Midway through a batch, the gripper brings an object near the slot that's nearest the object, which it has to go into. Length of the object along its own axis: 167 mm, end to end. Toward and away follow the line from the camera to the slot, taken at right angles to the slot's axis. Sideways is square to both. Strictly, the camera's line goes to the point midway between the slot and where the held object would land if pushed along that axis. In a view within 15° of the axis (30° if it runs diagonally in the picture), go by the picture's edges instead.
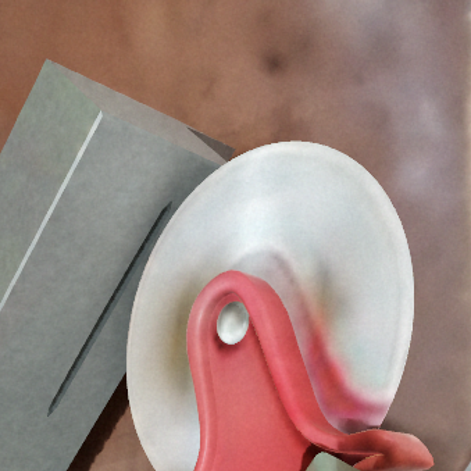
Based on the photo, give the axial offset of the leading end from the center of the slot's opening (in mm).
4.0 mm
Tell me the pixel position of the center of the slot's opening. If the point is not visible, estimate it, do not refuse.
[106, 314]
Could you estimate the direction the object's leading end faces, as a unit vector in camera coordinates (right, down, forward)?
[-0.47, -0.61, 0.64]
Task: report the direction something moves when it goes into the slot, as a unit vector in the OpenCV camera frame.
[-0.51, -0.59, 0.63]
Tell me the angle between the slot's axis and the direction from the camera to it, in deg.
44 degrees
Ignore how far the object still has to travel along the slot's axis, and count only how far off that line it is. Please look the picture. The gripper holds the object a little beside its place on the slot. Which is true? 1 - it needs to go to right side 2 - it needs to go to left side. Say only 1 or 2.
2
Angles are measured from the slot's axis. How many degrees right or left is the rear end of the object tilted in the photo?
3° left.
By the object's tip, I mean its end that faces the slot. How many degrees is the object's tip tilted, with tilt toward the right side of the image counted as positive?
3°
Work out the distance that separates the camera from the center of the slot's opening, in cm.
18.9 cm
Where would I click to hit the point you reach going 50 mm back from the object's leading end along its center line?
[287, 375]
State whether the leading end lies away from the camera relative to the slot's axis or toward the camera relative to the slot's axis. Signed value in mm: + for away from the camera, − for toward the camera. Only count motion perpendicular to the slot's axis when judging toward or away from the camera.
-11.7
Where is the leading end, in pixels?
[165, 228]
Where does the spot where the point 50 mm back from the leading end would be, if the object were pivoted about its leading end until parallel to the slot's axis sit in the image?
[300, 368]
